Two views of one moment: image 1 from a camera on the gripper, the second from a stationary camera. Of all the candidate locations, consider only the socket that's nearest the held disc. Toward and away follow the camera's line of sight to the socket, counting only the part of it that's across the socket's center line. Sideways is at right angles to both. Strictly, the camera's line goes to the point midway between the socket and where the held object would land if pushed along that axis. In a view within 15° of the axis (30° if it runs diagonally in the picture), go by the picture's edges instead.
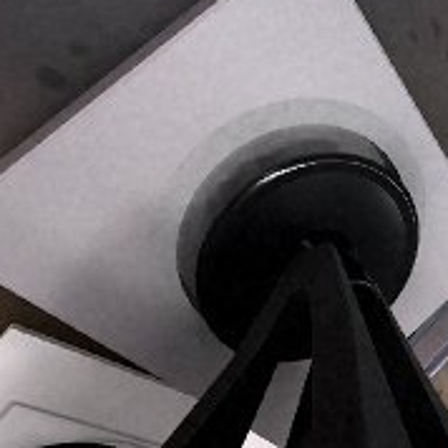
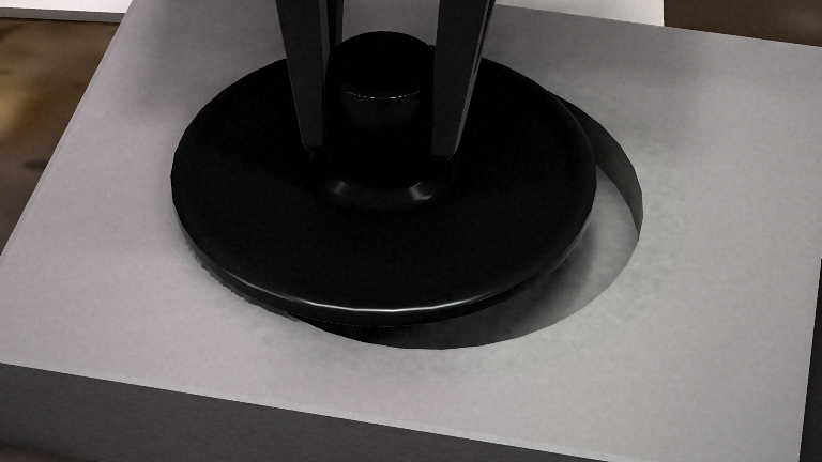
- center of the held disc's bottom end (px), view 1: (315, 260)
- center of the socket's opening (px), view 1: (304, 241)
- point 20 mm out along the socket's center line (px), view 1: (327, 274)
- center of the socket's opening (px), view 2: (428, 197)
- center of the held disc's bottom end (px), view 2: (384, 182)
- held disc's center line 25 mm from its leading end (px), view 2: (383, 71)
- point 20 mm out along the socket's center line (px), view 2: (429, 110)
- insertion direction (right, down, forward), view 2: [-0.01, 0.74, 0.67]
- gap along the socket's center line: 0.7 mm
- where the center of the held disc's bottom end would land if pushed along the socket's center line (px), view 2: (384, 185)
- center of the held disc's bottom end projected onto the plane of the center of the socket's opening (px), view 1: (315, 259)
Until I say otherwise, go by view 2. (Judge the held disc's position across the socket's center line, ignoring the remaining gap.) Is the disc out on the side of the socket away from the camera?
Yes
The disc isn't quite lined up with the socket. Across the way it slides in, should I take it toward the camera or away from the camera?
toward
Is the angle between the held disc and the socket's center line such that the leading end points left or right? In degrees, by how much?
right, 1°
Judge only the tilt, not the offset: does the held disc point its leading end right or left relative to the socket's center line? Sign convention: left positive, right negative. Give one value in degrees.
-1
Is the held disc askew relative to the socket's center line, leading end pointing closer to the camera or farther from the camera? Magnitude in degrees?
closer, 1°
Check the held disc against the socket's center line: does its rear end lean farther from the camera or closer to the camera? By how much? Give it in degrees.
farther, 1°
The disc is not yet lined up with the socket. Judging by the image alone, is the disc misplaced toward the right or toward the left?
Toward the left
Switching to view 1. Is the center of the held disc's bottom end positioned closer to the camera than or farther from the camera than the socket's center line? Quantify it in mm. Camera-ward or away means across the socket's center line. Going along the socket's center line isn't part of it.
farther, 8.5 mm
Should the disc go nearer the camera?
Yes
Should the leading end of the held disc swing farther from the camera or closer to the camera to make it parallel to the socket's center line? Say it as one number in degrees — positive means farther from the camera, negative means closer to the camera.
1
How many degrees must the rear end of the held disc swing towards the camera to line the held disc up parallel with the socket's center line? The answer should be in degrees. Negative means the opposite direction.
1
